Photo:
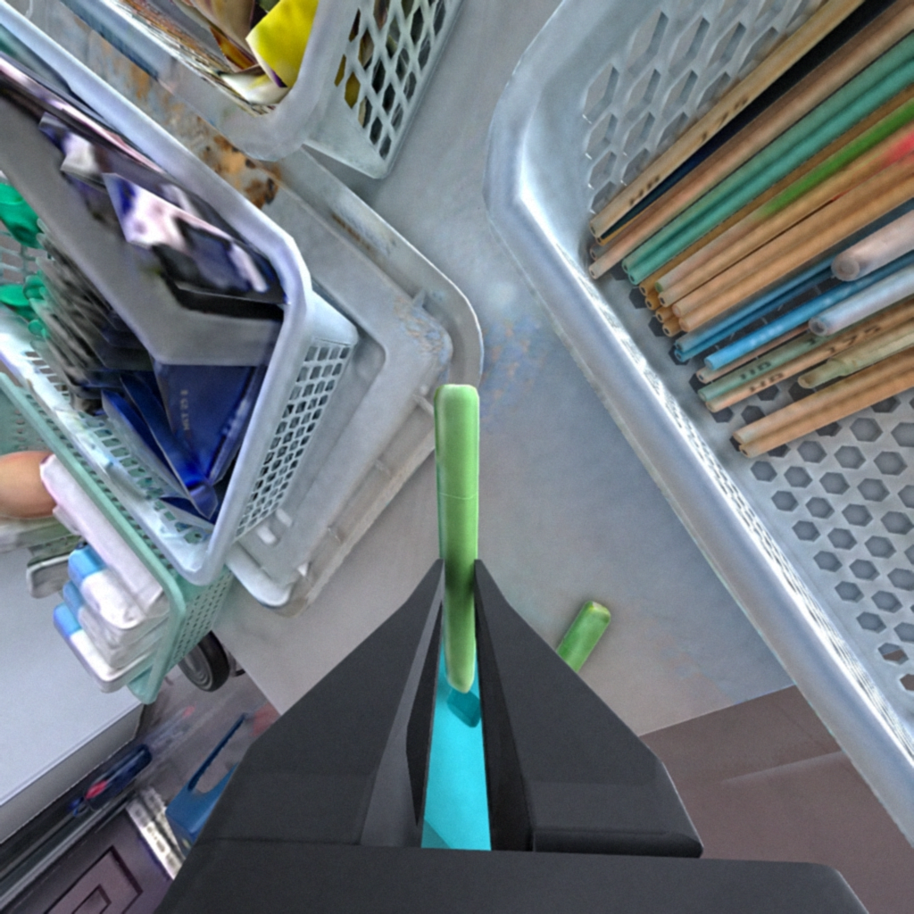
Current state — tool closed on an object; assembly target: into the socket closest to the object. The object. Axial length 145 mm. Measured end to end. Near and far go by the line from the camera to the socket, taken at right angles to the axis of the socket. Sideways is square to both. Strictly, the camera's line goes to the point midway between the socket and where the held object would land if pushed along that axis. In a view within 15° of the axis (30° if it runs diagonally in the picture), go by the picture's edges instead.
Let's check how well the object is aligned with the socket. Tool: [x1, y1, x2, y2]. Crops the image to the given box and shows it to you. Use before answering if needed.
[370, 600, 550, 780]
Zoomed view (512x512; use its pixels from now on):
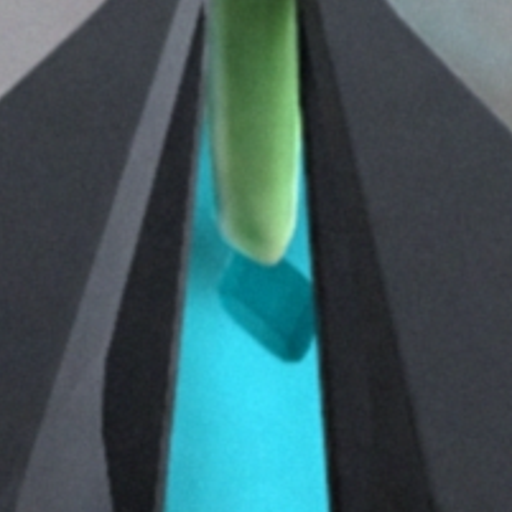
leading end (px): (254, 233)
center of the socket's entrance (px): (269, 296)
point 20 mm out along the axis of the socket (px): (302, 228)
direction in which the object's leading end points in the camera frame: [0.01, 0.94, 0.34]
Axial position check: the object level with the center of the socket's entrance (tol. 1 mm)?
no
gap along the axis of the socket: 17.9 mm
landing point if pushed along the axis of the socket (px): (226, 295)
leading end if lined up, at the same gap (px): (299, 236)
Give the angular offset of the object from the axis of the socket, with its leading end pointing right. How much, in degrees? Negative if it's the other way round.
15
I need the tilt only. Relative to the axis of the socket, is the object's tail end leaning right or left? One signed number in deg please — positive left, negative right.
15
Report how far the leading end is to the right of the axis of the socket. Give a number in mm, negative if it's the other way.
-6.9
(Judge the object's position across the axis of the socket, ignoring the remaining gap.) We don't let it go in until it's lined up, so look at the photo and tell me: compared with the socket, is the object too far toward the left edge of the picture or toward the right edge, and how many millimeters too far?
Toward the left edge, 6.9 mm
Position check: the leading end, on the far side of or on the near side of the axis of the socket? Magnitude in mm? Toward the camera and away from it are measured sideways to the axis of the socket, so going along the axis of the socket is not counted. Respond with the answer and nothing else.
4.8 mm to the near side
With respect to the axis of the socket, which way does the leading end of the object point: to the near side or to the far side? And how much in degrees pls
8° to the far side
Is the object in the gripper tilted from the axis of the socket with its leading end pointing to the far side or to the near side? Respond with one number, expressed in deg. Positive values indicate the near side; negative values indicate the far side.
-8
